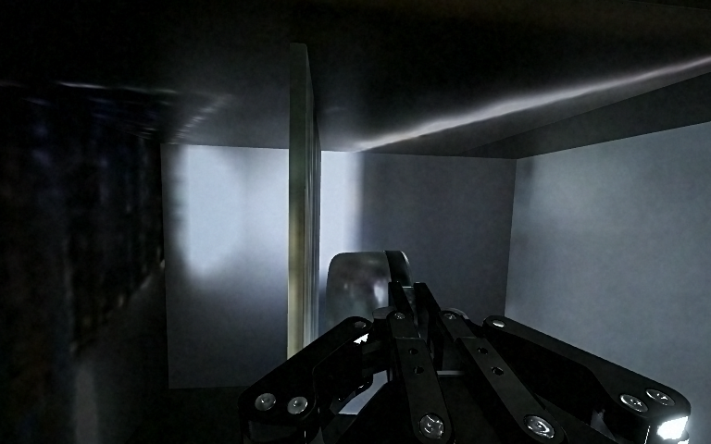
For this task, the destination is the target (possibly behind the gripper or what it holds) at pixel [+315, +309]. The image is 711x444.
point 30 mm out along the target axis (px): [351, 309]
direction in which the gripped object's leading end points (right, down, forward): [-1.00, -0.01, -0.02]

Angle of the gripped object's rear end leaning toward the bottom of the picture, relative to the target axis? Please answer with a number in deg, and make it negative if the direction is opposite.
1

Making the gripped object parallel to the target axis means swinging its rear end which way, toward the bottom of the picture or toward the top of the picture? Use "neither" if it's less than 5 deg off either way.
neither
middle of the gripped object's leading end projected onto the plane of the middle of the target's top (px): [314, 325]

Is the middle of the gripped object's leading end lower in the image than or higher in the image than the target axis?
lower
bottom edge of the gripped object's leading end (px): [326, 401]
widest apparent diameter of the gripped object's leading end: 144 px
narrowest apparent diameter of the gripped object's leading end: 10 px

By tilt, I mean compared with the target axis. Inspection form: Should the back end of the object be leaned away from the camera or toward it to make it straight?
The back end should be leaned 5° away from the camera.

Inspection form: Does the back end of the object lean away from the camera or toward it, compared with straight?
The back end leans 5° toward the camera.
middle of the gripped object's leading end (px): [329, 325]
